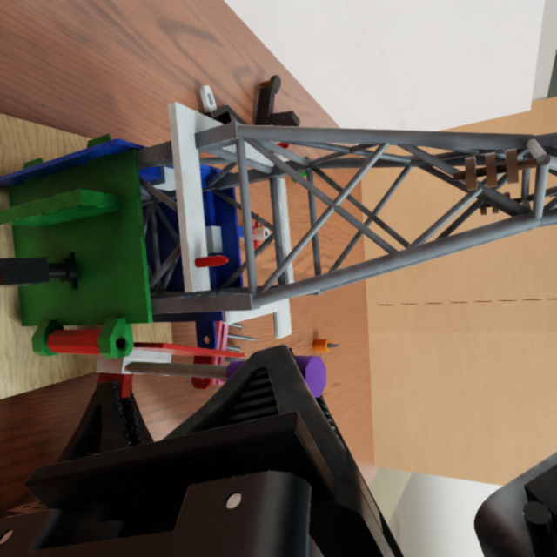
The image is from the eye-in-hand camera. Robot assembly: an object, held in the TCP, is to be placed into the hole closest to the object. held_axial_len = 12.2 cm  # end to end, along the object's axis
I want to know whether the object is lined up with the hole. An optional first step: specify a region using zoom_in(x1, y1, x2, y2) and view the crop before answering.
zoom_in(70, 320, 180, 430)
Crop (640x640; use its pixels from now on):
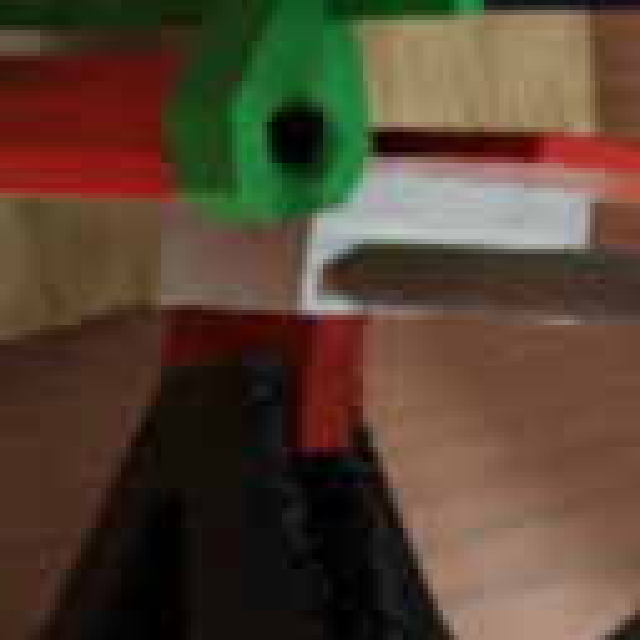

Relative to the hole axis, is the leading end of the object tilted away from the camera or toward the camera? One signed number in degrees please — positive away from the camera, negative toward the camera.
8

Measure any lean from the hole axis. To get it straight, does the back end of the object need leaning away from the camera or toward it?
Away from the camera
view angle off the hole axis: 41°

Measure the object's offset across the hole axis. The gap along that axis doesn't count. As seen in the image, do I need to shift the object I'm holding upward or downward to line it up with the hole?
upward
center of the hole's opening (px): (305, 131)
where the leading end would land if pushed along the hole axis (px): (299, 271)
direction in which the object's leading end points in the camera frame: [-0.80, 0.10, 0.59]
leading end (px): (330, 272)
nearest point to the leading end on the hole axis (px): (335, 132)
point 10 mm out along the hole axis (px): (379, 132)
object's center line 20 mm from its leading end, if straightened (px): (484, 280)
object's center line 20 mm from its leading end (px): (459, 279)
